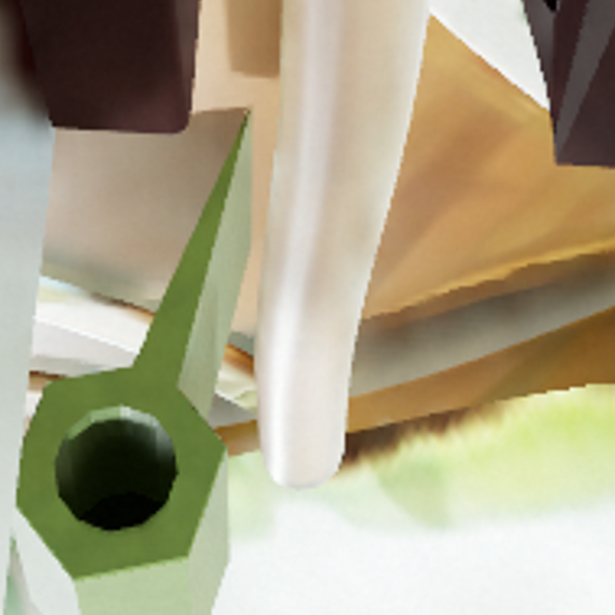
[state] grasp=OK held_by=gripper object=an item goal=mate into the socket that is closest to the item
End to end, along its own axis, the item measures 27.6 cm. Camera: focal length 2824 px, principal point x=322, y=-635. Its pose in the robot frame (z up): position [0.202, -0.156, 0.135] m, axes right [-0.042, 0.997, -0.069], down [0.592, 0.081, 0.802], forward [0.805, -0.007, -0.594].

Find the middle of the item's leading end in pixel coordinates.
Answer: x=301, y=446
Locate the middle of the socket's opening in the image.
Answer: x=115, y=467
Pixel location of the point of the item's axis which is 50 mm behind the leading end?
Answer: x=308, y=347
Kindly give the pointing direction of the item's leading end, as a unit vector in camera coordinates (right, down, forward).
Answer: [-0.02, 0.51, 0.86]
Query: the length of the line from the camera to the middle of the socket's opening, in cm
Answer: 35.0 cm
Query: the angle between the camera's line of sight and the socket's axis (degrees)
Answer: 15 deg
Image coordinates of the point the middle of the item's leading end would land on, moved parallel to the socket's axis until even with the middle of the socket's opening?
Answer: x=298, y=504
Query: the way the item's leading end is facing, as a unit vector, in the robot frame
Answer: [0.99, 0.02, -0.10]
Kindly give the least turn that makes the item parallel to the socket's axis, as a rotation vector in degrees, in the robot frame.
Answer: [0, -6, 0]
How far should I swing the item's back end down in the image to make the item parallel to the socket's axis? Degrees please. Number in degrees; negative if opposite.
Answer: -6
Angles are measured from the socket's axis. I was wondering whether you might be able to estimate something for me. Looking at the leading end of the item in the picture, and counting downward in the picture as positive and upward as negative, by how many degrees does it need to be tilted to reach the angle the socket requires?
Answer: +6°
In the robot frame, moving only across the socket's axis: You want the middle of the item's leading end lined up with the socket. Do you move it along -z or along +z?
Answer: -z
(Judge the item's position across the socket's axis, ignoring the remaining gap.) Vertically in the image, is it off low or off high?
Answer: Low
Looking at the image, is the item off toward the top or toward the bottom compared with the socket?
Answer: It's off toward the bottom of the image.
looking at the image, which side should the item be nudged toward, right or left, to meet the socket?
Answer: left
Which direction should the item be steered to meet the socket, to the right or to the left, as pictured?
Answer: It should be steered to the left.
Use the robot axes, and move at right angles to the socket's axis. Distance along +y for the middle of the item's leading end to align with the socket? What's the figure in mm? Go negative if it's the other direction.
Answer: -21.3
